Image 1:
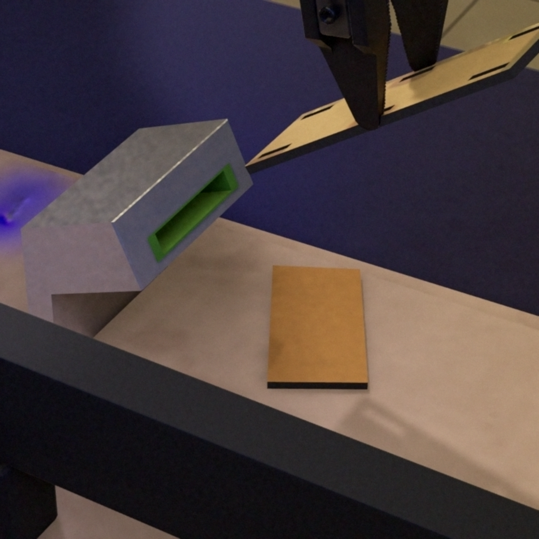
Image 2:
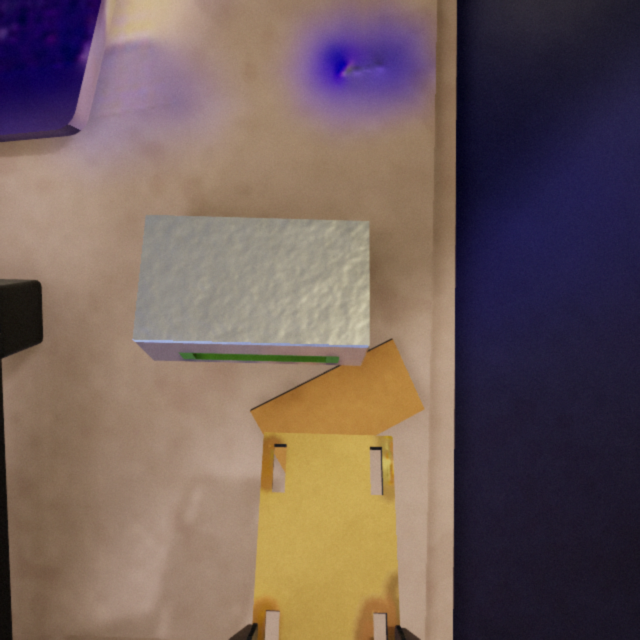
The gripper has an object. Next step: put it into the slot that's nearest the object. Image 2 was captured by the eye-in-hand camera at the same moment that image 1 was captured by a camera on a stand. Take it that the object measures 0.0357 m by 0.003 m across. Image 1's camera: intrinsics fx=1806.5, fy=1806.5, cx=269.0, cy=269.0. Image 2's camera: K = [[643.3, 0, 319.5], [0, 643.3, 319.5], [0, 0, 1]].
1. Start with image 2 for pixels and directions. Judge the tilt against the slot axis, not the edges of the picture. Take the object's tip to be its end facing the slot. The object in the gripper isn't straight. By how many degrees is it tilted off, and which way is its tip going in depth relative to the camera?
12°, tip away from the camera
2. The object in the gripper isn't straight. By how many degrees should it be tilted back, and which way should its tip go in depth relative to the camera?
12°, tip toward the camera
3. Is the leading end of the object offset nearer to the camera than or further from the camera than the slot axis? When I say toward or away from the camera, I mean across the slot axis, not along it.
nearer
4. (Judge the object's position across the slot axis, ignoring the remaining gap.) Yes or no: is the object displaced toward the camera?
Yes
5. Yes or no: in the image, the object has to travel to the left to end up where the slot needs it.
Yes
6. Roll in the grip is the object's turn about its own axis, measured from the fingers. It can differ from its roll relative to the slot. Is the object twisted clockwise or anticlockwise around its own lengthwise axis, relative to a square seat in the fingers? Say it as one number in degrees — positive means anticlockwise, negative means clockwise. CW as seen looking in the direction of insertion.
-2
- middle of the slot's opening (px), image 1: (194, 211)
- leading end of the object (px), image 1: (276, 143)
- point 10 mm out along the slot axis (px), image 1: (218, 209)
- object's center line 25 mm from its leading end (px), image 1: (334, 122)
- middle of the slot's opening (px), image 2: (260, 357)
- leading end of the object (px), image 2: (328, 435)
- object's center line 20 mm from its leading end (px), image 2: (327, 508)
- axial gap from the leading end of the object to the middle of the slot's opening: 24.2 mm
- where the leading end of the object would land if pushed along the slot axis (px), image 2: (329, 351)
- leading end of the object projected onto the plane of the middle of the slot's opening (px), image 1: (216, 149)
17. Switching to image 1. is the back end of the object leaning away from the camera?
no
